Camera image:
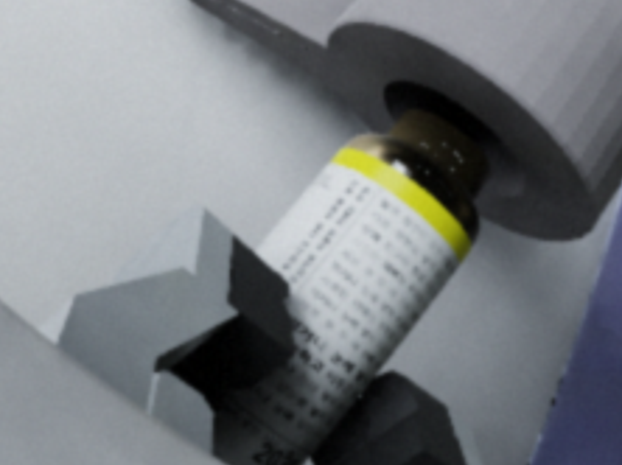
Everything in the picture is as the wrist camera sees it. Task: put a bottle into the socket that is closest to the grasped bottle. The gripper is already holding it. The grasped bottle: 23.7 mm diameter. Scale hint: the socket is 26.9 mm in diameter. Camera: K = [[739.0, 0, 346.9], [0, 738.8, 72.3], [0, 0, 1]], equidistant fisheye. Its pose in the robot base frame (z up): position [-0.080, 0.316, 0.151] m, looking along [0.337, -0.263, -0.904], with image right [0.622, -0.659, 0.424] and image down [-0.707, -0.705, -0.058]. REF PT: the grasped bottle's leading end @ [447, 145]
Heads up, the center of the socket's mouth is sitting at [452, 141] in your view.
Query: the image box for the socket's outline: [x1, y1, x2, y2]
[383, 80, 524, 197]
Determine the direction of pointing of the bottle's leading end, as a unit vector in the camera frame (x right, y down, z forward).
[0.62, -0.72, 0.33]
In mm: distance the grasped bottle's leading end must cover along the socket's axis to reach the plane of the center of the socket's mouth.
3.0 mm
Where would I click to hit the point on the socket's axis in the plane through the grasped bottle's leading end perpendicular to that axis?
[441, 155]
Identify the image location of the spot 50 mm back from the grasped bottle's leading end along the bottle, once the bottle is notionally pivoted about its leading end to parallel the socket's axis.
[225, 415]
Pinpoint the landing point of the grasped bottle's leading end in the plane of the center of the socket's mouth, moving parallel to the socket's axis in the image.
[458, 131]
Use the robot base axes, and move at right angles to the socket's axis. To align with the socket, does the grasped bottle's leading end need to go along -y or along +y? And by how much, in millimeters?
-y, 2.4 mm
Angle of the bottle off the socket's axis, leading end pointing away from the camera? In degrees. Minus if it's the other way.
-1
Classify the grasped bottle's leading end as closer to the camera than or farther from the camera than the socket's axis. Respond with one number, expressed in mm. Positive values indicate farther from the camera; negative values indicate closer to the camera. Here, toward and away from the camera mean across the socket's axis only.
-5.1
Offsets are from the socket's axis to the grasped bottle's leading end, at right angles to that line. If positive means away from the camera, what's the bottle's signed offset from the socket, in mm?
-5.1 mm
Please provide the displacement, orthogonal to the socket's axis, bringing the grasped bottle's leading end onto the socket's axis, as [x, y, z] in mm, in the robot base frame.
[0.0, -2.4, -4.5]
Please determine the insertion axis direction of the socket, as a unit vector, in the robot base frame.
[1.00, 0.00, 0.00]
